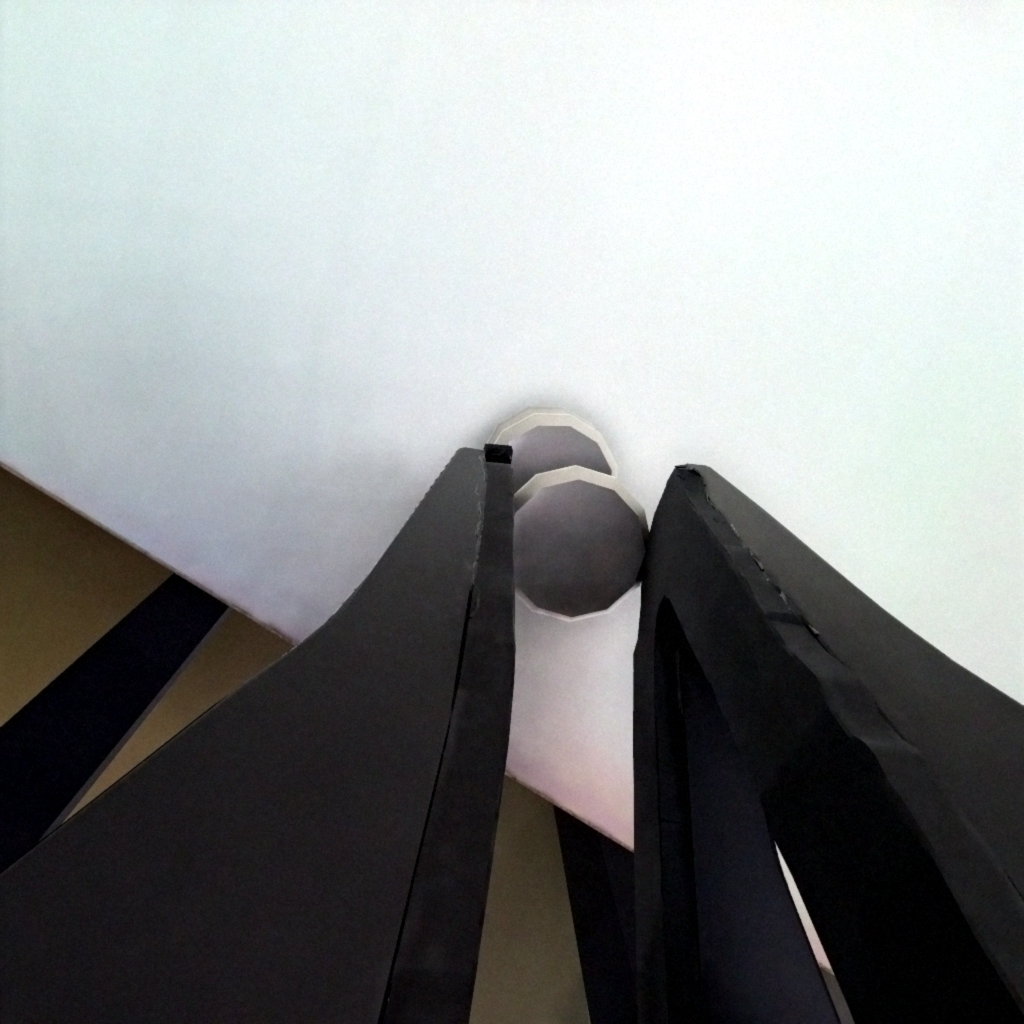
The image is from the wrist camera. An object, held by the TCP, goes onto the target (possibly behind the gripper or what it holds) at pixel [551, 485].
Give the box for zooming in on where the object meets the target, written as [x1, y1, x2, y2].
[400, 340, 750, 690]
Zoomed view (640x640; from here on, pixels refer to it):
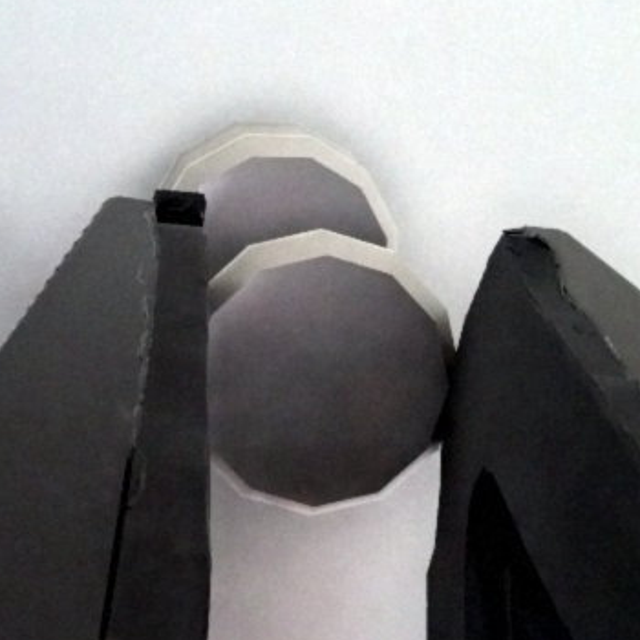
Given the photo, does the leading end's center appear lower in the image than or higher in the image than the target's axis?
Lower
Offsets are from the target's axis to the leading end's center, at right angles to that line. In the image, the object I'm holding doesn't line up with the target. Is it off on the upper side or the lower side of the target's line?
lower
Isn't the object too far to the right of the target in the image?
Yes
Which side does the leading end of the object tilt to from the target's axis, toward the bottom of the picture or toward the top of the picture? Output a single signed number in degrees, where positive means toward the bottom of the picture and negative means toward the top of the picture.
3.7
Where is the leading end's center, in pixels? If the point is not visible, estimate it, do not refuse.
(312,365)
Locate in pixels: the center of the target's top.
(277,265)
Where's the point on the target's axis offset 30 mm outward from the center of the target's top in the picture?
(345,412)
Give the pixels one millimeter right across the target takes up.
15.6
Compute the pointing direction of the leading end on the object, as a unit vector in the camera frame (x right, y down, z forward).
[-0.03, -0.18, 0.98]
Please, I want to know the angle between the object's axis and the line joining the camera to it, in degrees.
13.9°
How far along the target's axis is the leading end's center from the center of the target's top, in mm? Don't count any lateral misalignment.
Hard to tell when looking along the axis: probably 0 to 11 mm. A look from the side would settle it.
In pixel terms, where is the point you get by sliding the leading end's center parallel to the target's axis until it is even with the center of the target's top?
(295,326)
